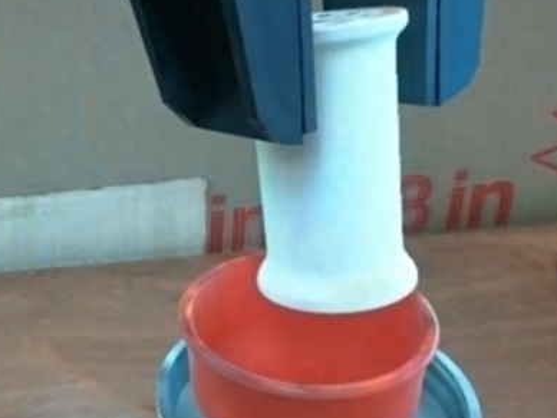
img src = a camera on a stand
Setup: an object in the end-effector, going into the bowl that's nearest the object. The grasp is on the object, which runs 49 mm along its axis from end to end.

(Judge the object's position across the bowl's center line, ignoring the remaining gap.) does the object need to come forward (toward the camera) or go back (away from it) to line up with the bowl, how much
forward, 6.8 mm
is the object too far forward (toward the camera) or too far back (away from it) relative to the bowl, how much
too far back, 6.8 mm
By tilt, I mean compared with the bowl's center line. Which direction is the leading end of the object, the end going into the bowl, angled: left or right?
right
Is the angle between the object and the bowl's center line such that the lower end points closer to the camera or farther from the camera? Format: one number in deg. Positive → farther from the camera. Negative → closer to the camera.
-7
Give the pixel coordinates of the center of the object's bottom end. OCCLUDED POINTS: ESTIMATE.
(335, 279)
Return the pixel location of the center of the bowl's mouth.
(304, 309)
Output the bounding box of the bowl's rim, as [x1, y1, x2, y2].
[191, 254, 425, 382]
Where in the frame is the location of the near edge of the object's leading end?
(333, 314)
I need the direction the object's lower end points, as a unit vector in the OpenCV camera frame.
[0.15, 0.95, 0.28]
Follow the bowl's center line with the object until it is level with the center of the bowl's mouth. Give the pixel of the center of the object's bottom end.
(334, 293)
